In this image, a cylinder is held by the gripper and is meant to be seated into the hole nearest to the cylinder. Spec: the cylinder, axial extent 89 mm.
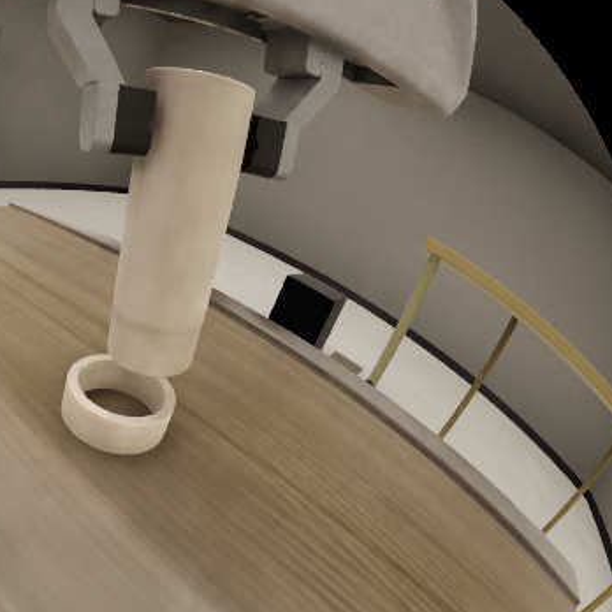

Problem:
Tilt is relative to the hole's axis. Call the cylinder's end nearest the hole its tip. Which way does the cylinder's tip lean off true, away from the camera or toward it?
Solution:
Away
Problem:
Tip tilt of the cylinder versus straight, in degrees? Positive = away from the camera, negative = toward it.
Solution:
+3°
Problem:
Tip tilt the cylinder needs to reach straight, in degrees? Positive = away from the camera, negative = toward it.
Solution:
-3°
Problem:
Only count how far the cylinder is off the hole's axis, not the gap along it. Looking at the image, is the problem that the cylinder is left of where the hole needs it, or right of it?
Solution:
It's right of it.
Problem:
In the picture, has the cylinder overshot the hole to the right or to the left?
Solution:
It has overshot to the right.
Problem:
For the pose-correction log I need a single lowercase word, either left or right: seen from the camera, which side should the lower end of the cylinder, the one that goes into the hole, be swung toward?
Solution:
left
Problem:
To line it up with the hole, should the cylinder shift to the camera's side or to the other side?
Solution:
the camera's side
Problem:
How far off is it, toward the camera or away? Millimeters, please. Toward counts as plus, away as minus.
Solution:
-2.1 mm
